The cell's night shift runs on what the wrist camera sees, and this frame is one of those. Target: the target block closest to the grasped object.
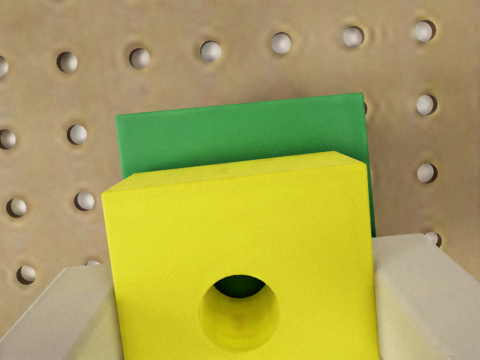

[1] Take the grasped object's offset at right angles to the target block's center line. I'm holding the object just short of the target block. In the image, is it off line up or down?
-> down
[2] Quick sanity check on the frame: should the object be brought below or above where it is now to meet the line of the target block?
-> Above
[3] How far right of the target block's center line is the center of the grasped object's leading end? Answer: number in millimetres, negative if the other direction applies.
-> -2
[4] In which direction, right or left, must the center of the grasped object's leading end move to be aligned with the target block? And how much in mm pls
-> Right, 2 mm
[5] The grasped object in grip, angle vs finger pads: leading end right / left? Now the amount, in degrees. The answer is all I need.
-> 0 degrees
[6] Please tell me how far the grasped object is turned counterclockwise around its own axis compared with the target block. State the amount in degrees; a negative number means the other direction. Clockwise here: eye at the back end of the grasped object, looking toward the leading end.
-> 1
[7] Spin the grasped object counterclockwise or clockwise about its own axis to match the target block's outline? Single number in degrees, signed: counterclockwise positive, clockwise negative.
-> -1
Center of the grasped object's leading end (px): (245, 267)
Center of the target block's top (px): (253, 229)
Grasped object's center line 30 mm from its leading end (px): (248, 313)
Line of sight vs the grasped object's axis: 17 degrees
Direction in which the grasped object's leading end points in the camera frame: [-0.01, -0.13, 0.99]
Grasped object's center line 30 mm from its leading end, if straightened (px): (246, 314)
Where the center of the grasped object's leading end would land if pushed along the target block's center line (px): (245, 266)
